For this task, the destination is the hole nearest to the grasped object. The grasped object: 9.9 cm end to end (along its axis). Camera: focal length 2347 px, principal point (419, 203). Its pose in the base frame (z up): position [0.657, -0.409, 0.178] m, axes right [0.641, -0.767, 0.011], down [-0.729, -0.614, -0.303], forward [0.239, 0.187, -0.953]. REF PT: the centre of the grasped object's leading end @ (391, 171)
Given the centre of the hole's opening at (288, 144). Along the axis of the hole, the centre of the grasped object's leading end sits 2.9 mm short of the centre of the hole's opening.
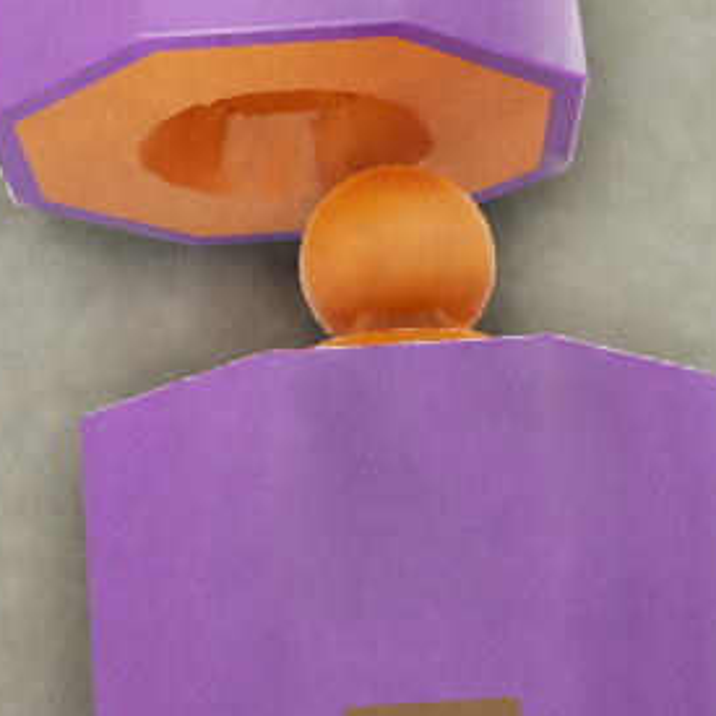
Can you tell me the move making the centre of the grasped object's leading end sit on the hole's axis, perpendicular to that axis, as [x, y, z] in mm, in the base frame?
[-4.1, 4.1, -2.3]
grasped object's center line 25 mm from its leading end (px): (419, 611)
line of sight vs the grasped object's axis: 70°
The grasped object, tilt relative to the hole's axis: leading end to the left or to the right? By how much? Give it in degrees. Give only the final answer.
right, 1°
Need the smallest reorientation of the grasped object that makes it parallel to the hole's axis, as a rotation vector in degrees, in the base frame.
[1, -1, 1]
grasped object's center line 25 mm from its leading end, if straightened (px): (423, 611)
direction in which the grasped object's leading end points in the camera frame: [-0.06, -0.94, 0.33]
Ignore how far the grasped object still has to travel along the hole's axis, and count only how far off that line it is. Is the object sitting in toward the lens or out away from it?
in
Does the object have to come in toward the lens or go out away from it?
out
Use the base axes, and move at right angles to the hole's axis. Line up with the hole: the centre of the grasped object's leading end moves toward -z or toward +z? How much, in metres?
-z, 0.002 m
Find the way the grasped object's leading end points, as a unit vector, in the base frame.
[0.73, 0.69, -0.03]
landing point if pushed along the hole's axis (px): (388, 124)
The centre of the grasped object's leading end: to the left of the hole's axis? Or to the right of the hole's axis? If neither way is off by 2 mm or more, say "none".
right
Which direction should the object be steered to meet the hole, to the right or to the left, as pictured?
It should be steered to the left.
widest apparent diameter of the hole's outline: 285 px
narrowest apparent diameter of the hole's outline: 99 px
